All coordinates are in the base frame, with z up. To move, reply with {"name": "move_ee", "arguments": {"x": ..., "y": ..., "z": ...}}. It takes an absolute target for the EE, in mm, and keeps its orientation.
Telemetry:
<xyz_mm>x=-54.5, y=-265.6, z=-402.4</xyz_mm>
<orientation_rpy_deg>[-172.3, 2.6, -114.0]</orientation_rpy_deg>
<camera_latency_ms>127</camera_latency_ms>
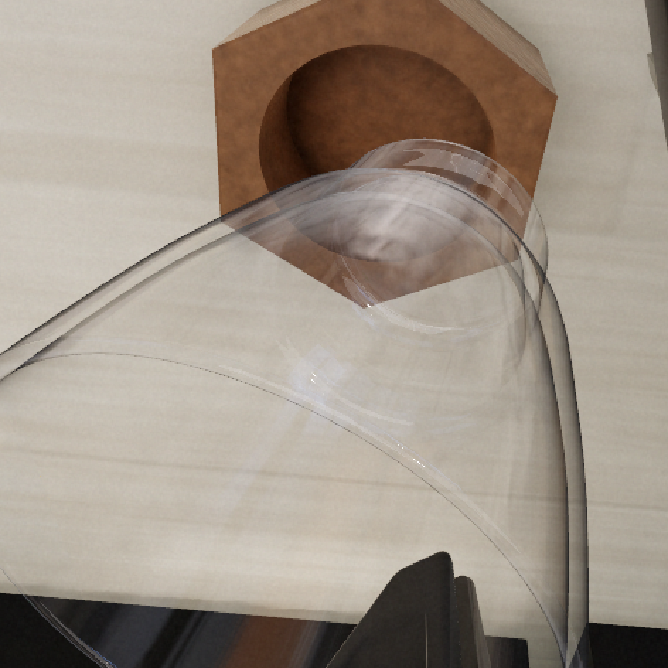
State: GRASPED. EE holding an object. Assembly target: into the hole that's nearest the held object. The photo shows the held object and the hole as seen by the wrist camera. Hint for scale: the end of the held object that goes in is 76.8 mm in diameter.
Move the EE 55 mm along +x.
{"name": "move_ee", "arguments": {"x": 0.5, "y": -265.6, "z": -402.4}}
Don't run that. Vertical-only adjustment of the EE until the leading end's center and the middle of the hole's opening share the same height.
{"name": "move_ee", "arguments": {"x": -54.5, "y": -265.6, "z": -443.8}}
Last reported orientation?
[-172.3, 2.6, -114.0]
